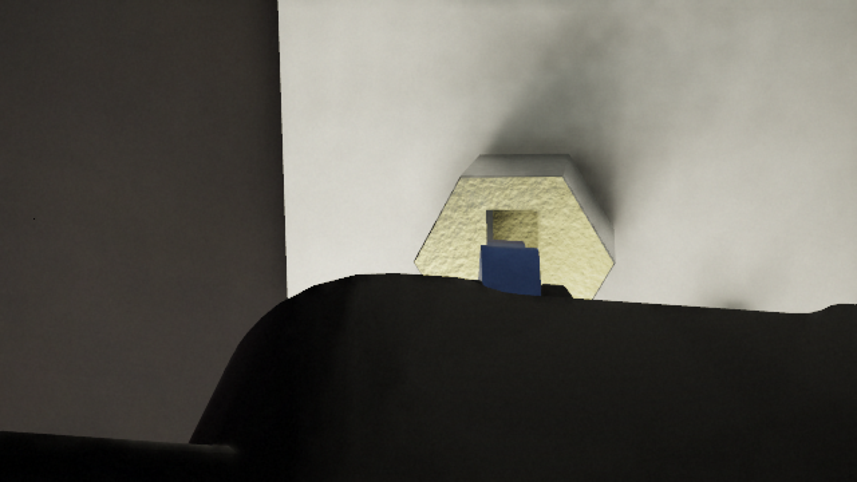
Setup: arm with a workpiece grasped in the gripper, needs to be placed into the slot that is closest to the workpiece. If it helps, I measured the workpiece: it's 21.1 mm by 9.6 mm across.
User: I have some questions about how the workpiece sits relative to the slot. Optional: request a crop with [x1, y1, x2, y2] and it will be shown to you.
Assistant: [410, 180, 610, 380]
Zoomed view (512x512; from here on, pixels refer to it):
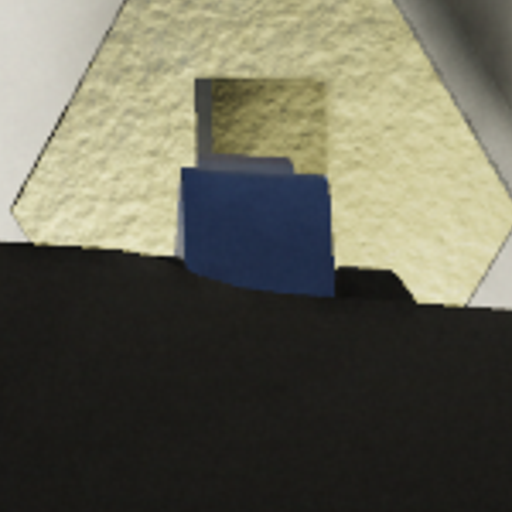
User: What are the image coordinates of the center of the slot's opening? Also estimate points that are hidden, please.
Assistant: (261, 212)
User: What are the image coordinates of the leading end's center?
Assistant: (234, 281)
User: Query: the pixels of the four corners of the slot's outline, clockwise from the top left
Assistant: (194, 77), (325, 76), (328, 346), (199, 345)
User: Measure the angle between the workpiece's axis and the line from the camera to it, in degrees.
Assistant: 17
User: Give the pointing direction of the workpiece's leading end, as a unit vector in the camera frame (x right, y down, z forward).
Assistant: [0.02, -0.25, 0.97]
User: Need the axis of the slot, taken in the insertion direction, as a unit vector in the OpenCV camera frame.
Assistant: [0.16, -0.21, 0.96]
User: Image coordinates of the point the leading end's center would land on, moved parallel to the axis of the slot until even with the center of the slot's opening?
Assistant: (263, 205)
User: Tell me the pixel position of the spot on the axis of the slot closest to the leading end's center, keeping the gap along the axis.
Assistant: (232, 290)
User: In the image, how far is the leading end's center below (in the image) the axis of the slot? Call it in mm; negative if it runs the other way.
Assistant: -0.6
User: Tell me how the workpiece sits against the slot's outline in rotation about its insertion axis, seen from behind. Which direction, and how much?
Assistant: Clockwise, 5 degrees
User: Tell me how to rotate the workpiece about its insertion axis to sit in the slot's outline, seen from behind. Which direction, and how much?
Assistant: Counterclockwise, 5 degrees
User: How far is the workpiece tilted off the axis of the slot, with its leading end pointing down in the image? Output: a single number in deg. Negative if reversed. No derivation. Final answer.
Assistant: -2
